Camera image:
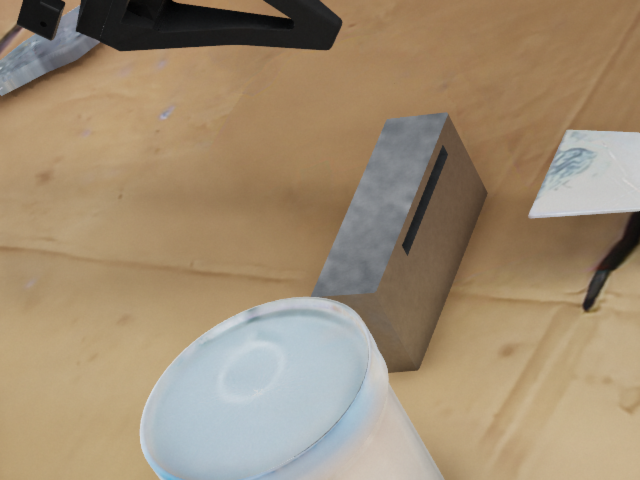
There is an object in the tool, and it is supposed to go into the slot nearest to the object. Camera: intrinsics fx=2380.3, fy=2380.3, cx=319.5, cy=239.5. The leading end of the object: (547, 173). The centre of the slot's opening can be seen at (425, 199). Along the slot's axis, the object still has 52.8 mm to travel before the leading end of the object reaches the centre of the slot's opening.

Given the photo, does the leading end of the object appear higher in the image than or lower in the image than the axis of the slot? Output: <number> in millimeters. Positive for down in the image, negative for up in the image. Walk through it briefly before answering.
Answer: Leading end at (547, 173), slot at (425, 199)
Gap along the axis ≈ 52.8 mm
Pushed straight in, it lands at (418, 185)
Its miss has a component of 14.5 px up in the image
Scale that way ≈ 2.67 px/mm
Offset = 14.5 / 2.67 = 5.4 mm
Answer: -5.4
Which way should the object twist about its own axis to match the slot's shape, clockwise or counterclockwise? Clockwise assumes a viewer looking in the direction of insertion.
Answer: Counterclockwise
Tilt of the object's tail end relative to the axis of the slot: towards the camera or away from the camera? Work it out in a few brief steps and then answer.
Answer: If it were straight, the object would be seen about 66° from end-on
It's seen about 70° from end-on
Its tail end leans 70 - 66 = 4° away from the camera, so its leading end points towards the camera
Answer: Away
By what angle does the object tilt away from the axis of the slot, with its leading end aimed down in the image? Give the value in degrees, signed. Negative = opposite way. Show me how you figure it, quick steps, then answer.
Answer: Leading end at (547, 173)
30 mm back along its center line: (626, 173)
If it were straight, that would be at (624, 165)
The difference has a component of 7.4 px down in the image
At about 2.8 px/mm, that's 7.4 / 2.8 = 2.6 mm
Its tail end leans asin(2.6 / 30) = 5° that way, so its leading end points up in the image
Answer: -5
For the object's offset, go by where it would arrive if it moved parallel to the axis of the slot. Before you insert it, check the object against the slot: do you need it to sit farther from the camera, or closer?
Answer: Farther
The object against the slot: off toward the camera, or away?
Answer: toward the camera
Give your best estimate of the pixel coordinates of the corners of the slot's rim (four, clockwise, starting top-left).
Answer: (442, 144), (448, 154), (407, 256), (401, 245)
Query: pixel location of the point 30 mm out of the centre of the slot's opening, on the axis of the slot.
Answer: (497, 192)
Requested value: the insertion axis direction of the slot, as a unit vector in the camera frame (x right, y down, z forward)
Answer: [-0.86, 0.07, 0.50]
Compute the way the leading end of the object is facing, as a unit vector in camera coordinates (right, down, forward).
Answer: [-0.90, -0.01, 0.43]
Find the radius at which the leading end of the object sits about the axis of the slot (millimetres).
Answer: 6.9
